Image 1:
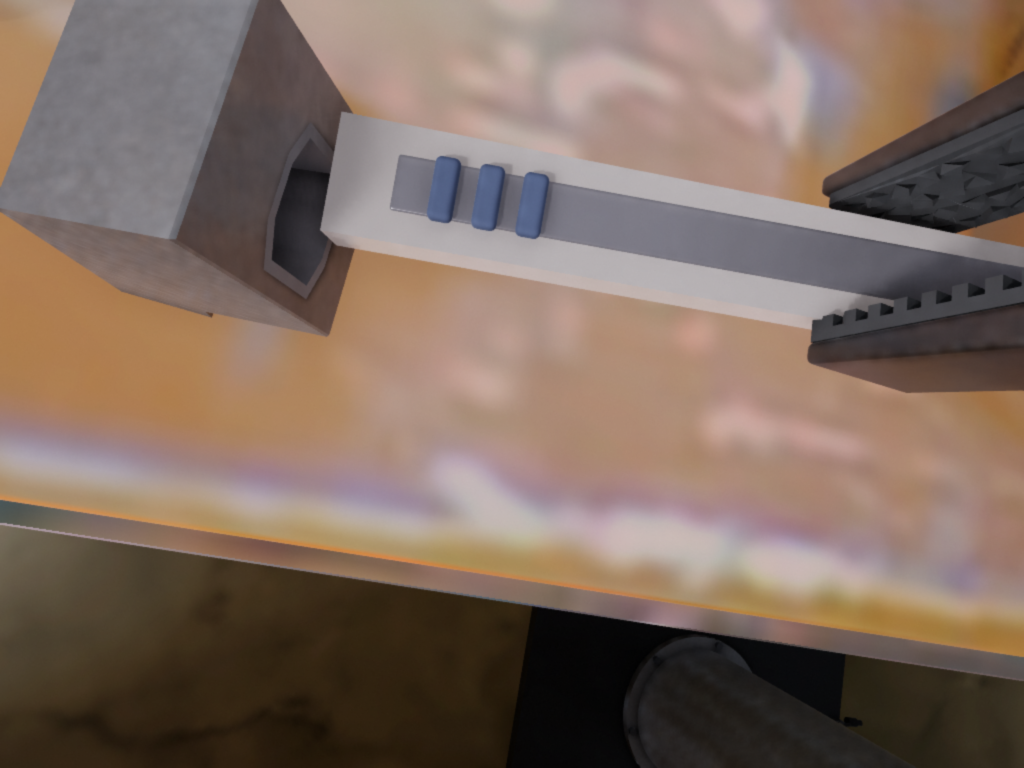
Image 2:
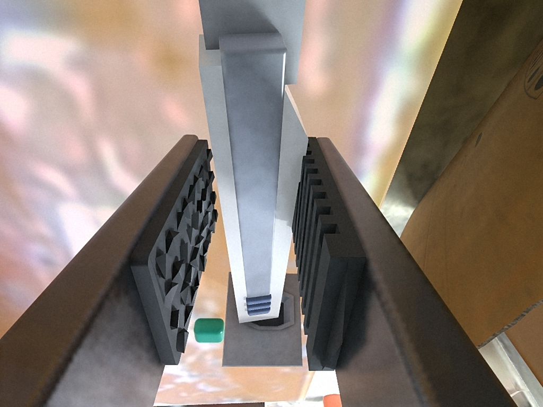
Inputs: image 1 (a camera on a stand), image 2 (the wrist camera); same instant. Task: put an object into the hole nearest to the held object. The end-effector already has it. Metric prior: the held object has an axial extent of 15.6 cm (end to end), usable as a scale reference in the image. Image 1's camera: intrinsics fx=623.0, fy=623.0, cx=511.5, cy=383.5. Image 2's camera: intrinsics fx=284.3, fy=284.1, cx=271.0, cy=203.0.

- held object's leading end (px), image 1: (338, 181)

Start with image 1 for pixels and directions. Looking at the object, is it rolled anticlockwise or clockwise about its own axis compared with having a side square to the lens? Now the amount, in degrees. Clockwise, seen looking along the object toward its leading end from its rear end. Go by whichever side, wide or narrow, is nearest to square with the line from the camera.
clockwise, 16.4°

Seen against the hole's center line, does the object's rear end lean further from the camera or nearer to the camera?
further

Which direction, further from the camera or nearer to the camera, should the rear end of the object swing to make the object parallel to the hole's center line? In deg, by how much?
nearer, 12.5°
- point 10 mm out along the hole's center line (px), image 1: (363, 223)
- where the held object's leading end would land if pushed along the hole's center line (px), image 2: (257, 310)
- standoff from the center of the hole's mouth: 4.0 mm
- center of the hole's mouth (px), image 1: (308, 214)

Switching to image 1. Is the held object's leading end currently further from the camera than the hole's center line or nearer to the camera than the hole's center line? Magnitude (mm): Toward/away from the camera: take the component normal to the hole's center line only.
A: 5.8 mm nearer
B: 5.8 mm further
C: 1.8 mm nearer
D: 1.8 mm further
D
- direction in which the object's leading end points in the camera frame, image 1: [-0.99, -0.17, -0.02]

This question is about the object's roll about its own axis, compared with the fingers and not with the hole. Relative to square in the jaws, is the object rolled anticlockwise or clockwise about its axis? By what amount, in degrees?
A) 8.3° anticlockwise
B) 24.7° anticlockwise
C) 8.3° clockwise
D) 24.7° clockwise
A
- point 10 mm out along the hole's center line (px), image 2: (271, 307)
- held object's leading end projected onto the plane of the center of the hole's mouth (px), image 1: (316, 178)

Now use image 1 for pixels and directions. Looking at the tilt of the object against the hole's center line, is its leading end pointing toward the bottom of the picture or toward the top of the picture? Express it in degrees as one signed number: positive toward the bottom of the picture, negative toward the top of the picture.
-1.0
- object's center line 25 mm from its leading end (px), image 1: (488, 208)
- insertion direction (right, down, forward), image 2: [-0.10, 0.43, 0.90]
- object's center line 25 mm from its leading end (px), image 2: (257, 291)
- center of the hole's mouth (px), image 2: (269, 309)
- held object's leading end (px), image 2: (257, 309)

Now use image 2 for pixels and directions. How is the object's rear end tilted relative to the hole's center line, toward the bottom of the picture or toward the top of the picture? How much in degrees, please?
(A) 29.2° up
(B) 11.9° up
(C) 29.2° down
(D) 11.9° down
B

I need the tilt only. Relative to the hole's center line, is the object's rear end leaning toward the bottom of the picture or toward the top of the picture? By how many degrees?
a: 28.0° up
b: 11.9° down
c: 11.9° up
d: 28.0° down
c

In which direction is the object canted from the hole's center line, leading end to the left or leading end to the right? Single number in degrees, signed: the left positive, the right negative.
-3.9

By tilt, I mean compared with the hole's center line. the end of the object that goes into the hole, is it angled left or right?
right

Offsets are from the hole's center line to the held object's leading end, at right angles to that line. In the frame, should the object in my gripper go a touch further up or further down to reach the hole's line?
up

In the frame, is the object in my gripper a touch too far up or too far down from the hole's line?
down
